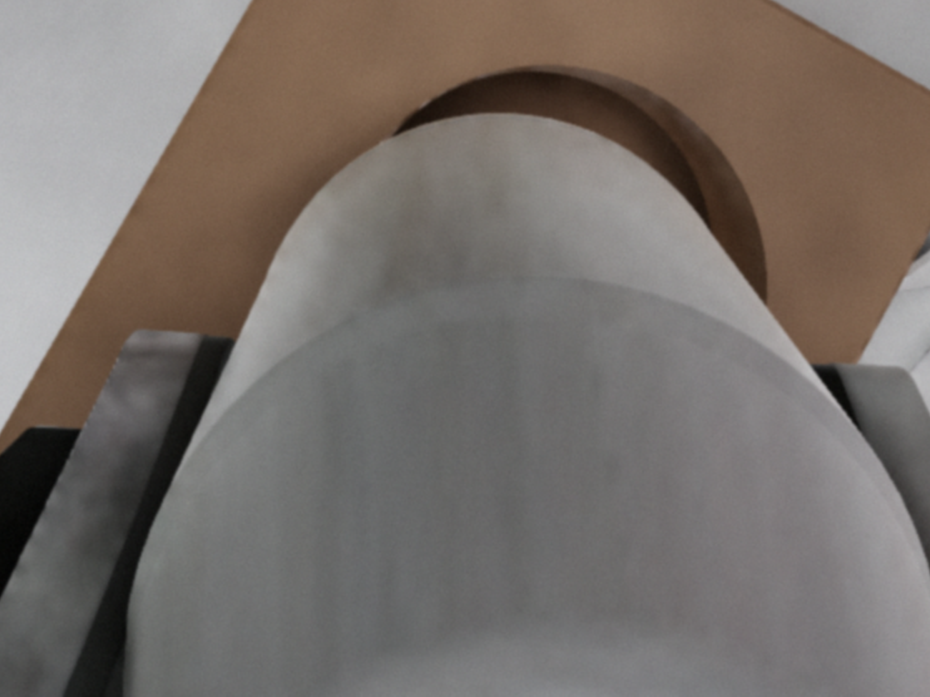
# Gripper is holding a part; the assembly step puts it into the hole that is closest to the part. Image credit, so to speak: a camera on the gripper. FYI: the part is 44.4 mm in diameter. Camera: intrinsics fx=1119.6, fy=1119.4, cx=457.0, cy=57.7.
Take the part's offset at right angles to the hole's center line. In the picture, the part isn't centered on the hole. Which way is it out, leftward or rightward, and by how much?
Leftward, 6.0 mm

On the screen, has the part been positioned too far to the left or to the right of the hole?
It has been positioned too far to the left.

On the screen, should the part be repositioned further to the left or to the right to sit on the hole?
It should be repositioned further to the right.

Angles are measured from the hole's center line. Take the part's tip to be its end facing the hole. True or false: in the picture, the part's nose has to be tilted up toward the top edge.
False

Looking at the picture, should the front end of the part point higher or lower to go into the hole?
lower

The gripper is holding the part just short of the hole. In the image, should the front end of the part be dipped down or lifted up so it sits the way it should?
down

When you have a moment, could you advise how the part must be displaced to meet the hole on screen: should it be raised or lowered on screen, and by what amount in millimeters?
Raised, 3.7 mm

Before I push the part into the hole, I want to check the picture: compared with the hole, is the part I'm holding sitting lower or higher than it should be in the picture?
lower

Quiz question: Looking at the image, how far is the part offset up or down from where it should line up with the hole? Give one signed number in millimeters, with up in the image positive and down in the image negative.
-3.7 mm
